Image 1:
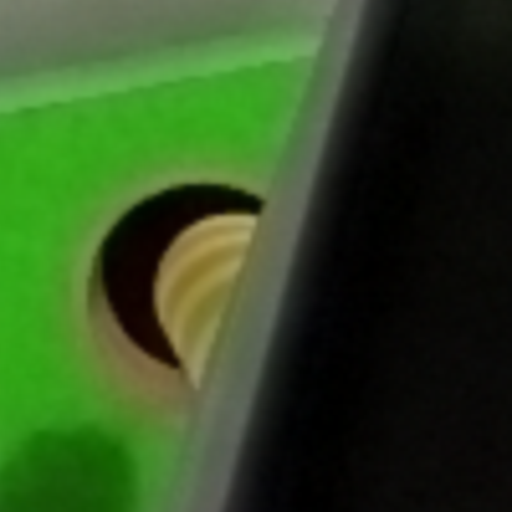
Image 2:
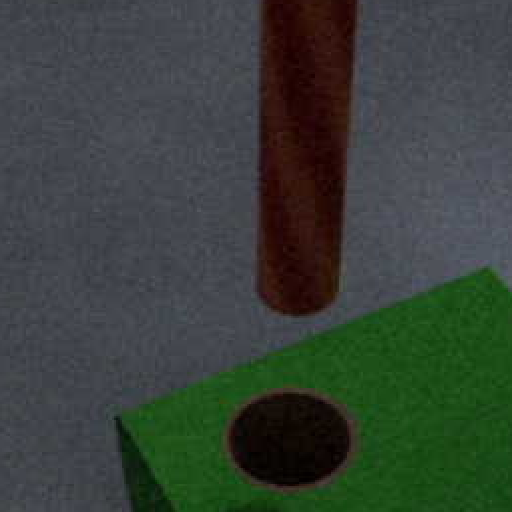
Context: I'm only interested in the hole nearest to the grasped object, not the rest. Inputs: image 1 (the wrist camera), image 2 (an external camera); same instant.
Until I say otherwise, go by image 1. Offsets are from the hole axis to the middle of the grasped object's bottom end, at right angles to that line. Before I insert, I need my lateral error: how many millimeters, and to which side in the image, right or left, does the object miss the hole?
2 mm, right

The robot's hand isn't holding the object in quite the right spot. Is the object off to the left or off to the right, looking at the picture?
It's off to the right.

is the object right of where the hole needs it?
yes

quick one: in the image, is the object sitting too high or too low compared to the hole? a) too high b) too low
a

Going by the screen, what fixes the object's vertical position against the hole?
Bring it lower
